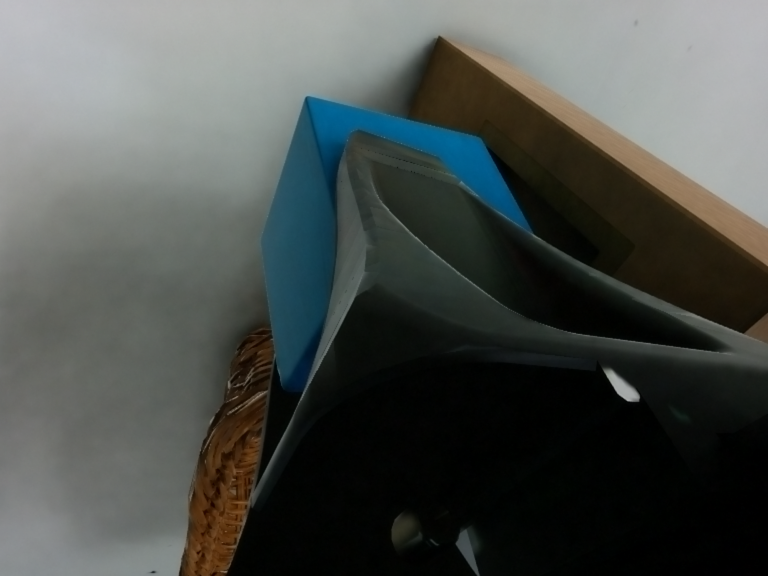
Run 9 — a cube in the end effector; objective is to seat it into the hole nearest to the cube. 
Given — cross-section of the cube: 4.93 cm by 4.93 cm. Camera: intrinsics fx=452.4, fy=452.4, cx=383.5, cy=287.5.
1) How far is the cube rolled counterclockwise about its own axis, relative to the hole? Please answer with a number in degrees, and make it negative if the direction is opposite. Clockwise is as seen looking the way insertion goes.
-13
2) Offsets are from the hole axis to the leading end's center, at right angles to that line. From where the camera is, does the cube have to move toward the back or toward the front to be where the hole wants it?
back
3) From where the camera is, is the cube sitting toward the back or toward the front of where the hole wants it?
front
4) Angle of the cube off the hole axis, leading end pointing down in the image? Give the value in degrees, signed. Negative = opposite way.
+1
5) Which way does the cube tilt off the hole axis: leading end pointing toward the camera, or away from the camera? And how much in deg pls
Toward, 1 deg
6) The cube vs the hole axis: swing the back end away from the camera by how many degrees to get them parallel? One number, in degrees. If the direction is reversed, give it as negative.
-1
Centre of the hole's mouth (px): [489, 266]
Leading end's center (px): [463, 264]
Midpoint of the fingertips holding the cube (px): [354, 260]
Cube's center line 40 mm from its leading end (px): [329, 254]
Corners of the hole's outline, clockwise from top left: [486, 145], [600, 251], [491, 391], [420, 276]
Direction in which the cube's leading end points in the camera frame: [0.88, 0.04, 0.47]
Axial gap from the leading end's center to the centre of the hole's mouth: 14 mm
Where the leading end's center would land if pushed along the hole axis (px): [500, 266]
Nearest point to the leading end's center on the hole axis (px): [453, 264]
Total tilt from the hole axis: 1 deg
